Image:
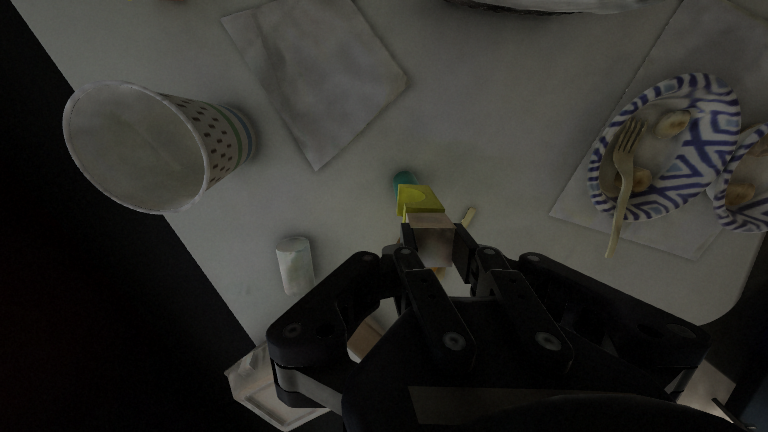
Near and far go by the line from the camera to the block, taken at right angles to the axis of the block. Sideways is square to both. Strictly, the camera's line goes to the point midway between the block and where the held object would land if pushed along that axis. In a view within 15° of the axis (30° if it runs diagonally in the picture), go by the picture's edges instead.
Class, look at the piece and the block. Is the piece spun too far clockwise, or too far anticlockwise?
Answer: anticlockwise
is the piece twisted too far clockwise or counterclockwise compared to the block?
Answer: counterclockwise
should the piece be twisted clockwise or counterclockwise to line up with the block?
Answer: clockwise
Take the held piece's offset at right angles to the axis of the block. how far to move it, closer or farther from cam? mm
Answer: closer, 2 mm
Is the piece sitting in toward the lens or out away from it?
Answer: out
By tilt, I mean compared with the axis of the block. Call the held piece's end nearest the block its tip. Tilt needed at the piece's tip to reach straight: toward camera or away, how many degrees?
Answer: Toward, 4.4°
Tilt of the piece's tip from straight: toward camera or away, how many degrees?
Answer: Away, 4.4°
